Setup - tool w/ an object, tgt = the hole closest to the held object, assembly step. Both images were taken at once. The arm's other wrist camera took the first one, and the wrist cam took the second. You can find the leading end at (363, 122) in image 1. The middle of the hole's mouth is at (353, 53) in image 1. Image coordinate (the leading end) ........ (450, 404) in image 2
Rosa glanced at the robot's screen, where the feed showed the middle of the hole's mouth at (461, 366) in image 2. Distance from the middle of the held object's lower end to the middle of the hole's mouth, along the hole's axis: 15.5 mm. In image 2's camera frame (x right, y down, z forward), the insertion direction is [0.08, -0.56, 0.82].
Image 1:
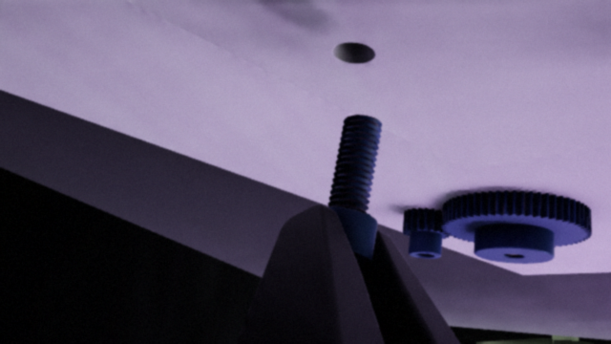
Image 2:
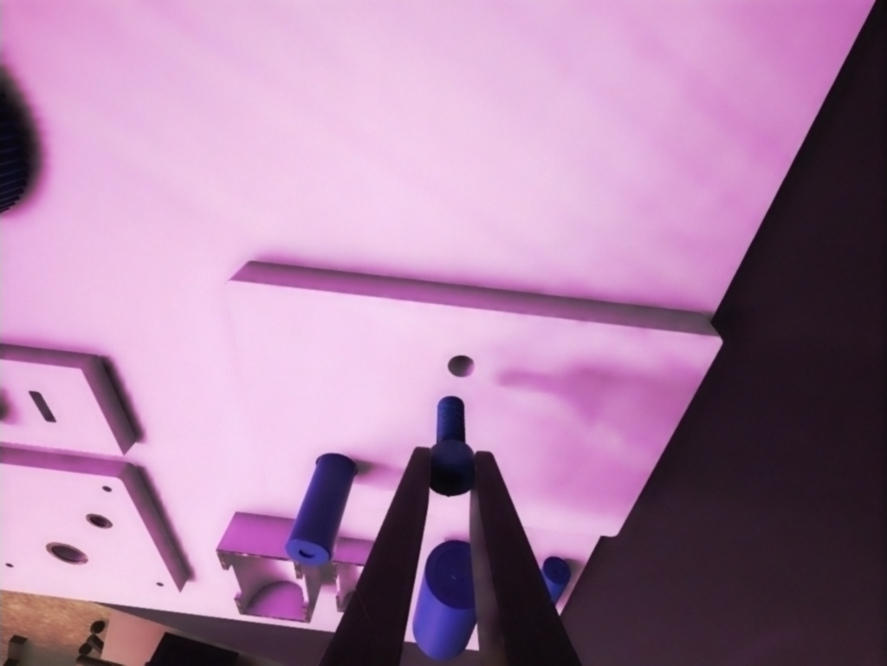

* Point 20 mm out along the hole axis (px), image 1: (344, 142)
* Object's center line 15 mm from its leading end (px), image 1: (350, 192)
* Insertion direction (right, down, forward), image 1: [0.12, -0.95, 0.30]
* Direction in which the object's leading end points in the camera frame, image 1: [0.19, -0.93, 0.31]
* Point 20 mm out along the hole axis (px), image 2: (458, 410)
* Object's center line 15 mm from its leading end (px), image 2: (450, 442)
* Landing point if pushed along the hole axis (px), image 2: (453, 371)
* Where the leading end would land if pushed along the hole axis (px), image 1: (369, 54)

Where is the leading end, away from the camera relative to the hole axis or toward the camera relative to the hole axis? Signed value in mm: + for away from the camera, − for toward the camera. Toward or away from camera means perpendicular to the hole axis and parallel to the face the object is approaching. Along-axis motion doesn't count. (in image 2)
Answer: 2.4

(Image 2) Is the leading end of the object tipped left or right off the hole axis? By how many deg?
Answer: 3.7 deg left

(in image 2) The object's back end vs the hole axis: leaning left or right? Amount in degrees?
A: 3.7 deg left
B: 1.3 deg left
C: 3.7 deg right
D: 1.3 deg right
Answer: C

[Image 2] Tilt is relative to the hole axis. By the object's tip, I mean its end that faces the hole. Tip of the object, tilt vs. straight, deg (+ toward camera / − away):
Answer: -2.2°

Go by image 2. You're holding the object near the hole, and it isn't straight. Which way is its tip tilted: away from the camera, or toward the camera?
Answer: away
